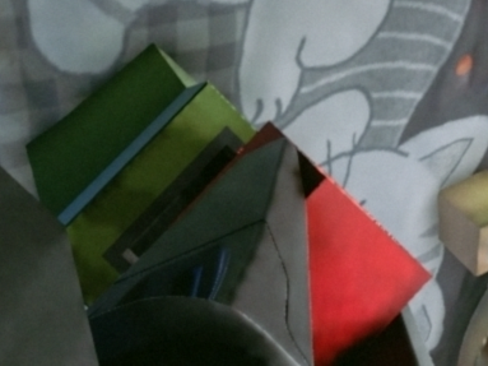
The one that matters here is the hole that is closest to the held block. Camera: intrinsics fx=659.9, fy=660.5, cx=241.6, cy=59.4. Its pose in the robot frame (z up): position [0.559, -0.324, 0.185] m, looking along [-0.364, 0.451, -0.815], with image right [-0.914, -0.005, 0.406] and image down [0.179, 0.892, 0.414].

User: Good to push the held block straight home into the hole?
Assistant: No. Tilt the held block's tail end 5° left and 18° up in the image, pivoting on its leading end. Twist it 4° clockwise, as seen from its tail end. Move the held block 6.6 mm left and 8.6 mm down in the image. Then push it straight in.
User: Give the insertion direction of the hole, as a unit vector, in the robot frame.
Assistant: [-0.15, 0.51, -0.85]
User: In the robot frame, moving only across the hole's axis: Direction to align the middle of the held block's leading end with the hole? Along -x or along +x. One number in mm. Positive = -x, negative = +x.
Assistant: -8.1
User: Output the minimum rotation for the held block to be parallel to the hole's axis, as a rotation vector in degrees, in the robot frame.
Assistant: [18, 2, -2]
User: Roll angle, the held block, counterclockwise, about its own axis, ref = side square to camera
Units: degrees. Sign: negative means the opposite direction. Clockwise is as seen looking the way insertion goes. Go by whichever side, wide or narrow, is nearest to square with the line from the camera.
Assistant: 13
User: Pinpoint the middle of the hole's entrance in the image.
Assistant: (227, 249)
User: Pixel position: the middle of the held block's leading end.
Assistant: (266, 215)
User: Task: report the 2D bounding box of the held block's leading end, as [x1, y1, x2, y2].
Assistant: [167, 119, 358, 304]
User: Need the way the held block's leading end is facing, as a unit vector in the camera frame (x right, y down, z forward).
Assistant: [-0.28, -0.23, 0.93]
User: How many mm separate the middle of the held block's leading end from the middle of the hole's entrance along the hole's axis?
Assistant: 9.6 mm
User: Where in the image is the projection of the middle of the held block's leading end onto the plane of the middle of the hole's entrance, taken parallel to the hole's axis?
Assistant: (256, 208)
